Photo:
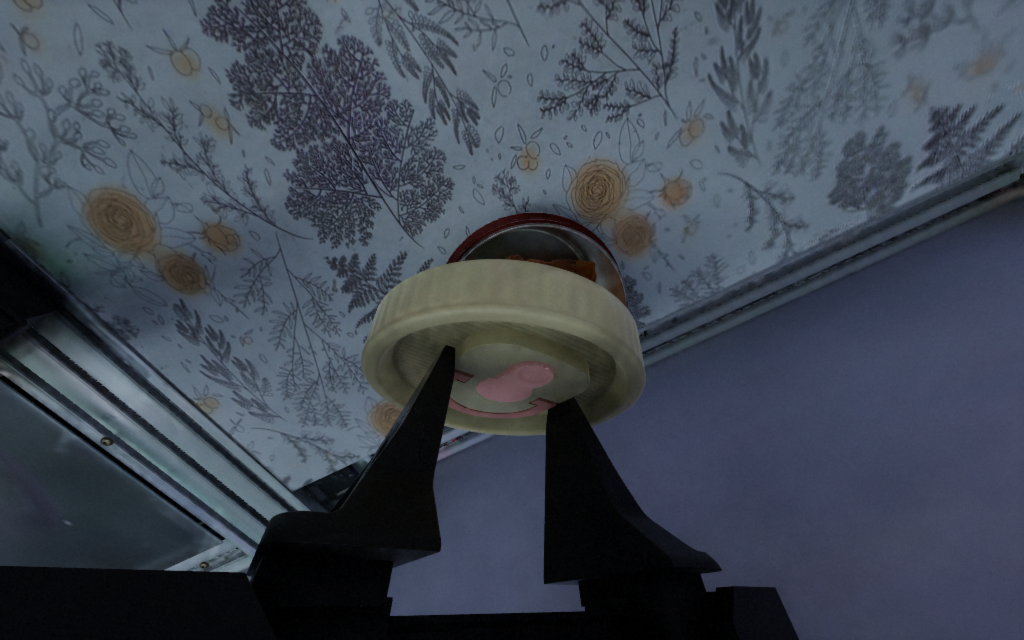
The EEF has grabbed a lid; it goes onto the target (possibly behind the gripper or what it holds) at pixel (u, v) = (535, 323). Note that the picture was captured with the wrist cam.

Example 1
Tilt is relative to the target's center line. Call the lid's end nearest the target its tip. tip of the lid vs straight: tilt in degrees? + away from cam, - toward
-29°

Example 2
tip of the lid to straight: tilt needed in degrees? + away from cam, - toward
+29°

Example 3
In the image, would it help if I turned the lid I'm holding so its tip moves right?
No

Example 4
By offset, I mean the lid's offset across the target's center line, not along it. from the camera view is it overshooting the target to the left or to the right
to the left

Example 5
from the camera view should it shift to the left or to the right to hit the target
to the right

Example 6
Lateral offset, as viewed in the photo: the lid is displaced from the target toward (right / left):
Left
